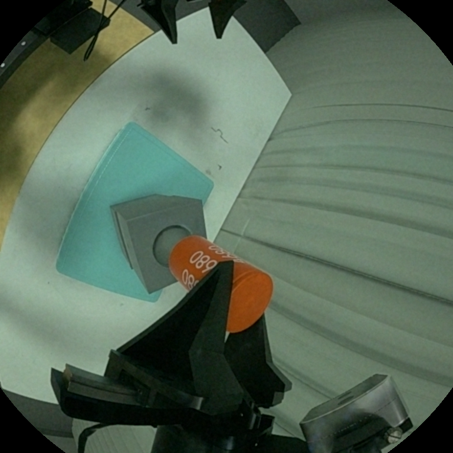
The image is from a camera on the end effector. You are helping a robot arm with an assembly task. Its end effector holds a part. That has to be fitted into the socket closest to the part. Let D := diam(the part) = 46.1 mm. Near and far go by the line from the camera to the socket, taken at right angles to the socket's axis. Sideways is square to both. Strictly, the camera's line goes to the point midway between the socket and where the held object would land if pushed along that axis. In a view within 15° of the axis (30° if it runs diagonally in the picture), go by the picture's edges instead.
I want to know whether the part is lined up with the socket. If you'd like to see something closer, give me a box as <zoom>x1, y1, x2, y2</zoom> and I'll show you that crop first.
<zoom>110, 160, 280, 330</zoom>
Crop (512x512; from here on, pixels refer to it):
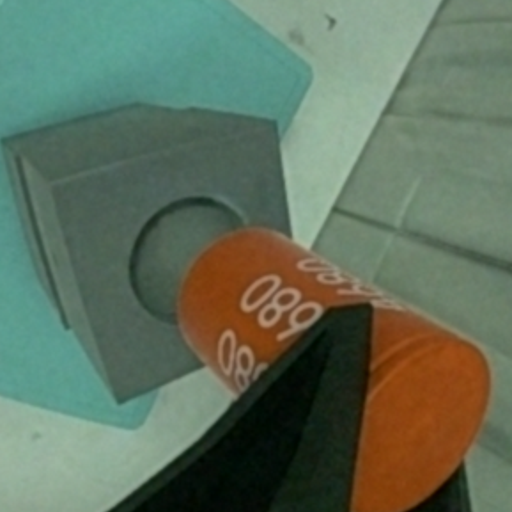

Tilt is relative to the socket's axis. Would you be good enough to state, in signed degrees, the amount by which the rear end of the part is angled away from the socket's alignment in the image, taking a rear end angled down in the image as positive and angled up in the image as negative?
+4°

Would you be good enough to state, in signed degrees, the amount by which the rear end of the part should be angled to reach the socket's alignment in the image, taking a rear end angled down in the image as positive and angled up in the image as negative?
-4°

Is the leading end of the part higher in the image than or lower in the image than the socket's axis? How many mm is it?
0 mm

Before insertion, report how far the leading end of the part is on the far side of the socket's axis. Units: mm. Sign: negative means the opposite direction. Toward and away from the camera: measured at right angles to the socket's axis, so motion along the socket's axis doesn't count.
-3

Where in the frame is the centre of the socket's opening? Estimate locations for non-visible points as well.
(193, 263)

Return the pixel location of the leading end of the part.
(245, 298)

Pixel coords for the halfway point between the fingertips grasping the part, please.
(391, 358)

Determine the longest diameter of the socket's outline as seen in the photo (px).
134 px

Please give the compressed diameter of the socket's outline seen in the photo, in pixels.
115 px

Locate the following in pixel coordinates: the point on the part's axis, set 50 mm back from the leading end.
(339, 374)

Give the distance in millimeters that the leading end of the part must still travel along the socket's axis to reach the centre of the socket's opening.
43 mm

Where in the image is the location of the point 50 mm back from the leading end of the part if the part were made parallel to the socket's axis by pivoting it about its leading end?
(347, 364)

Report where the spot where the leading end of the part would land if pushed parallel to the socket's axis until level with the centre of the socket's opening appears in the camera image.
(188, 258)
